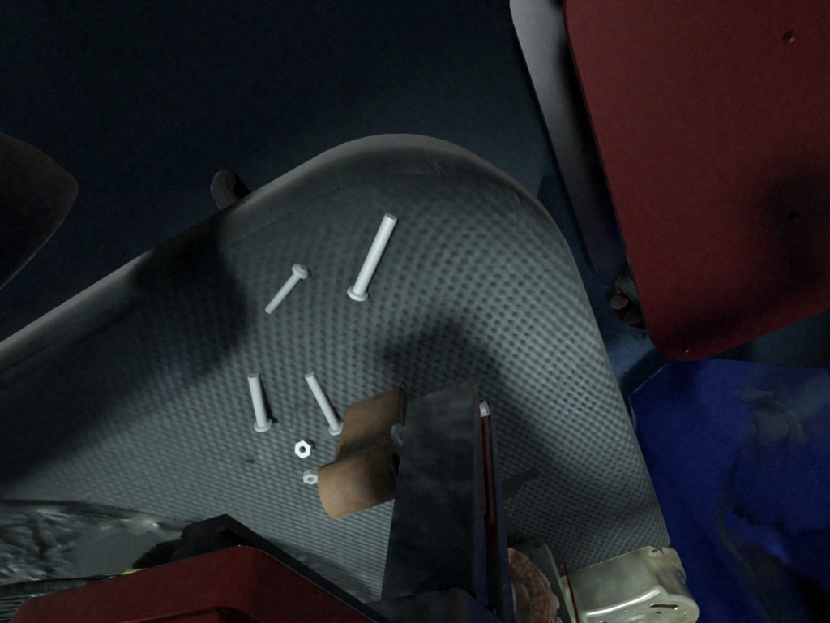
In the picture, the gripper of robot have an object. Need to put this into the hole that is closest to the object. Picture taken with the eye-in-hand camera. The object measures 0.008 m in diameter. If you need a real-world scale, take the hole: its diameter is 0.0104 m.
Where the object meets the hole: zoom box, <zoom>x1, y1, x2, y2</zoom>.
<zoom>320, 410, 450, 540</zoom>
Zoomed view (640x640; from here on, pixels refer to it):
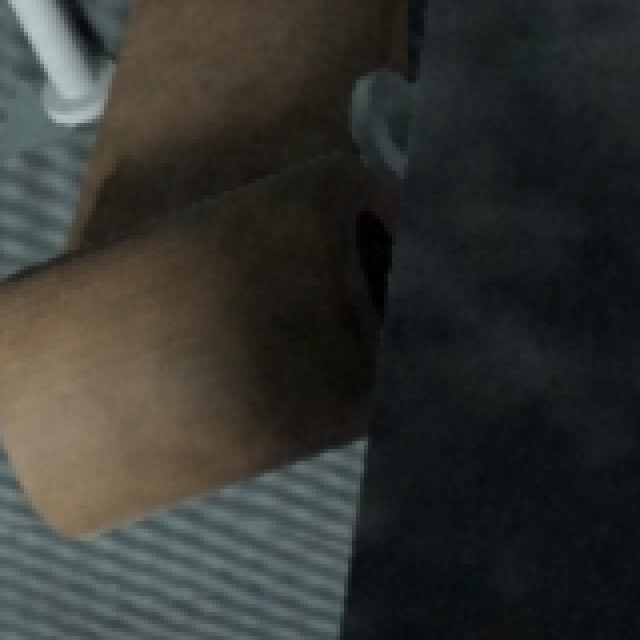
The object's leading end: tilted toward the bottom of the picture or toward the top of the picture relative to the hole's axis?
up
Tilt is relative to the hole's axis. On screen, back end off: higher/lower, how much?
Lower, 3°
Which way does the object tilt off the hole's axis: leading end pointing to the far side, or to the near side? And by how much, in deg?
13 degrees to the far side
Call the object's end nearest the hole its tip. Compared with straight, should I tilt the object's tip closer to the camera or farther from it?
Closer to the camera.
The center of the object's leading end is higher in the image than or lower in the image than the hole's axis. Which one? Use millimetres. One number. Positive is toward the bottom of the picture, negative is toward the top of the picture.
-9.8
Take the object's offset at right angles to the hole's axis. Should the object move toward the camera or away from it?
away
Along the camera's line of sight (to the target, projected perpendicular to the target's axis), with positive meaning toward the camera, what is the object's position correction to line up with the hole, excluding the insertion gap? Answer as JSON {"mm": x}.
{"mm": -2.4}
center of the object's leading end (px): (368, 134)
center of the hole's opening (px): (387, 279)
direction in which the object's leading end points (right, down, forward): [-0.86, 0.36, 0.37]
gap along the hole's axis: 2.8 mm
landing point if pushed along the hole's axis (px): (332, 147)
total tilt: 13 degrees
